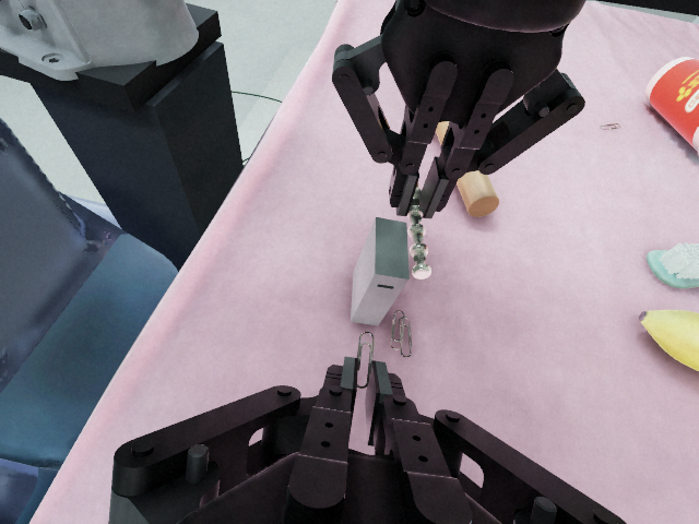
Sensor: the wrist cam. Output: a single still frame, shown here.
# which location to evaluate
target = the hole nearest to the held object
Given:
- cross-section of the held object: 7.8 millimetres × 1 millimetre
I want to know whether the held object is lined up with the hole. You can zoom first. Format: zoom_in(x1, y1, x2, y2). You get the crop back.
zoom_in(290, 250, 460, 420)
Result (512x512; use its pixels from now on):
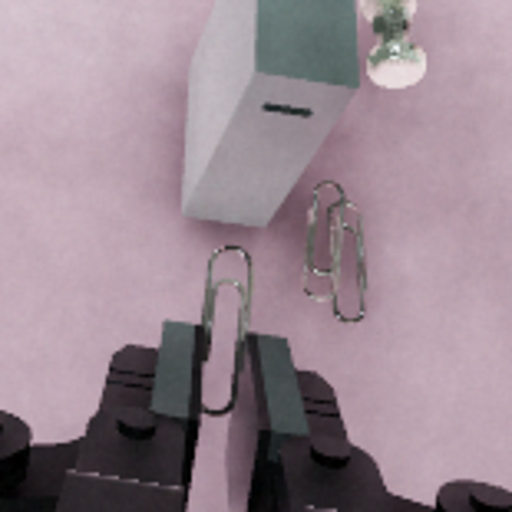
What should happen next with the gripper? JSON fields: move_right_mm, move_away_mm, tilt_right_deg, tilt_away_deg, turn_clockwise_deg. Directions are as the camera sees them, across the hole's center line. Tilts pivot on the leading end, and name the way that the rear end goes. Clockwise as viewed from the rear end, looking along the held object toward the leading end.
{"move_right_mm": 9.0, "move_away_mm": 0.5, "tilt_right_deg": 4, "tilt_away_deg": 1, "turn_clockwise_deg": 4}
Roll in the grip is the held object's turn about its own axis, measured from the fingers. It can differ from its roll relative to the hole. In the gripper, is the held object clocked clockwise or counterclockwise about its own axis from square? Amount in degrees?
Can't tell exactly from this view: somewhere between 25° clockwise and 8° counterclockwise. A closer look or another angle would help.
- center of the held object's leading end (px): [233, 245]
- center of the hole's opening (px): [287, 110]
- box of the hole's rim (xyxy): [262, 103, 313, 117]
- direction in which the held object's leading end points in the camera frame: [0.13, -0.81, 0.58]
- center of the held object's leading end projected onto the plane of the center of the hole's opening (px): [237, 107]
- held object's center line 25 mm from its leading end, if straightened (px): [229, 396]
